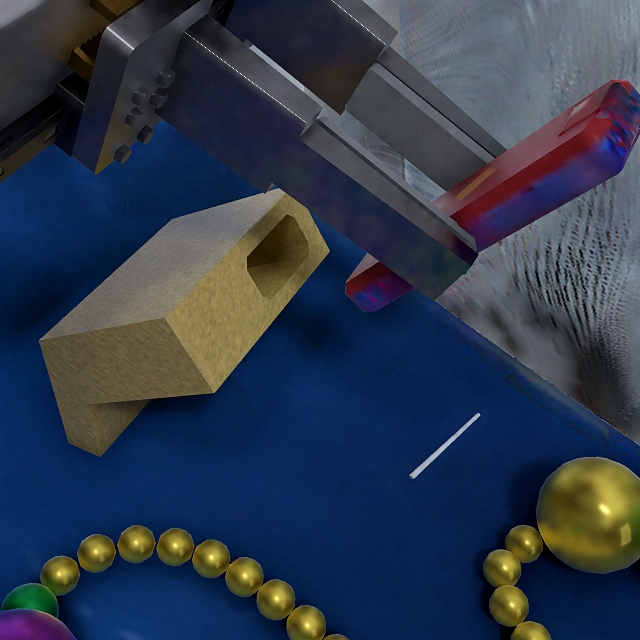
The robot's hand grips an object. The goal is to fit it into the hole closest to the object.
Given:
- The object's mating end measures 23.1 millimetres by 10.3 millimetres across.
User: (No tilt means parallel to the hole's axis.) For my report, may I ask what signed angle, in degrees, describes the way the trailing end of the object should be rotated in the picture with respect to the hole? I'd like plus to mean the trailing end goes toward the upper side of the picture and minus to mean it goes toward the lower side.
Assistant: -15°
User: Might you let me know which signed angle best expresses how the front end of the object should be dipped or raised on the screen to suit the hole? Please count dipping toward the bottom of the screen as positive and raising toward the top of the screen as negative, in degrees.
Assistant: -15°
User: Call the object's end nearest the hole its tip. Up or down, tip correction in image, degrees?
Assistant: Up 15°
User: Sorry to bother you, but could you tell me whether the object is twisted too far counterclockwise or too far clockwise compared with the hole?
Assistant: Counterclockwise
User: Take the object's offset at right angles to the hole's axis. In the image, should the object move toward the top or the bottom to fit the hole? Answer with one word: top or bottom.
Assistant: top
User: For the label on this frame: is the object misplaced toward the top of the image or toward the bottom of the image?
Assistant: Bottom
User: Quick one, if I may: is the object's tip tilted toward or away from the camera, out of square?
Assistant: Away
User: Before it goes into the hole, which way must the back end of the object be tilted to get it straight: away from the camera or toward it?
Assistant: The back end must be tilted 14° away from the camera.
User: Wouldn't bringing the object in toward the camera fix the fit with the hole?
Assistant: Yes
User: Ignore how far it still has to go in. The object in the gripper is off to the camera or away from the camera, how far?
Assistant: Away from the camera, 3.6 mm.
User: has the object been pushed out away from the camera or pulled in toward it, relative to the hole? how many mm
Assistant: pushed out away from the camera, 3.6 mm
